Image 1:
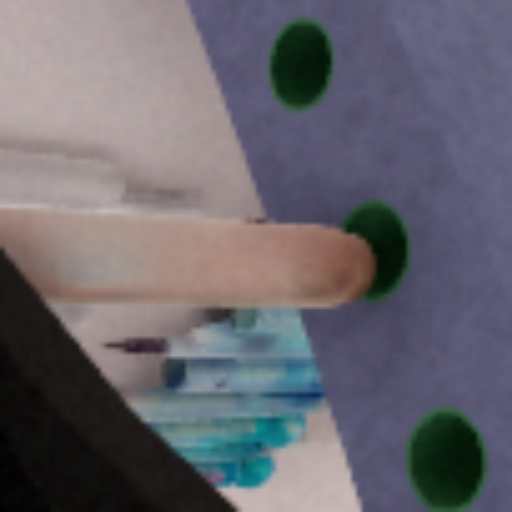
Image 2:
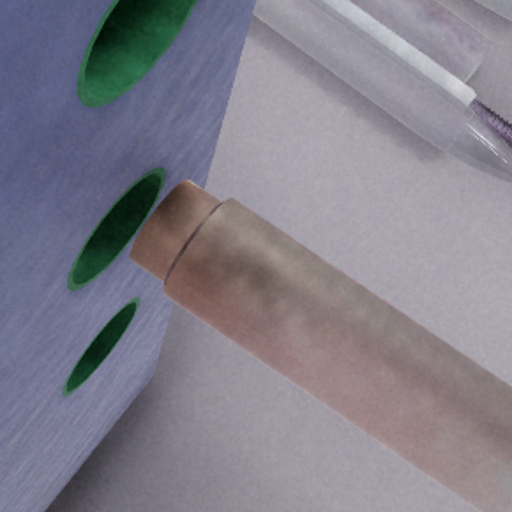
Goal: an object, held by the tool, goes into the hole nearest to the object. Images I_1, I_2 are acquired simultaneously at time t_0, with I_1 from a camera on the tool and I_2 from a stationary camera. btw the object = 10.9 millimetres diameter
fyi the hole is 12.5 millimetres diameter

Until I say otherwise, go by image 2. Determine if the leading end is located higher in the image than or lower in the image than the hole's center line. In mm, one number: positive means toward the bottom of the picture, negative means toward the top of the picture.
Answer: -2.9
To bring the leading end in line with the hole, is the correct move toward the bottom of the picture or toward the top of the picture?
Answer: Down
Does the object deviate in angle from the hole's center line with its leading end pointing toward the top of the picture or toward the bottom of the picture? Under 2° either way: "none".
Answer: none
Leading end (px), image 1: [350, 268]
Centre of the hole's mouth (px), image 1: [372, 251]
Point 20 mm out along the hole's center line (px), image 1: [267, 246]
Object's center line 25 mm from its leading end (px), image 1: [210, 262]
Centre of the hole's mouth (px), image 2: [118, 228]
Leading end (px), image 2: [160, 219]
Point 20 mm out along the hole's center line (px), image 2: [291, 350]
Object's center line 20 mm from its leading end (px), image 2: [334, 338]
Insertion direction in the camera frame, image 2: [-0.83, -0.55, 0.08]
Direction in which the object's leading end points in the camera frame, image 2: [-0.83, -0.55, 0.06]
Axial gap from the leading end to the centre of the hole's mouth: 2.7 mm
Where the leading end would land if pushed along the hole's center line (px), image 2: [137, 203]
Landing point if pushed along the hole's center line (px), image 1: [364, 268]
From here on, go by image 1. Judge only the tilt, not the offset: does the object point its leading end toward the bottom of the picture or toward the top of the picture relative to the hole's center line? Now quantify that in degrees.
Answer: 0°
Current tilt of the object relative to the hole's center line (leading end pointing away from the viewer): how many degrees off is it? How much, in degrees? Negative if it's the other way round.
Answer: -1
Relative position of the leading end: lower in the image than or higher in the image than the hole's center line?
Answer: Lower
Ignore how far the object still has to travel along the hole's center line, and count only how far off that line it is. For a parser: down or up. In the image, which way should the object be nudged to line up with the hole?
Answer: up
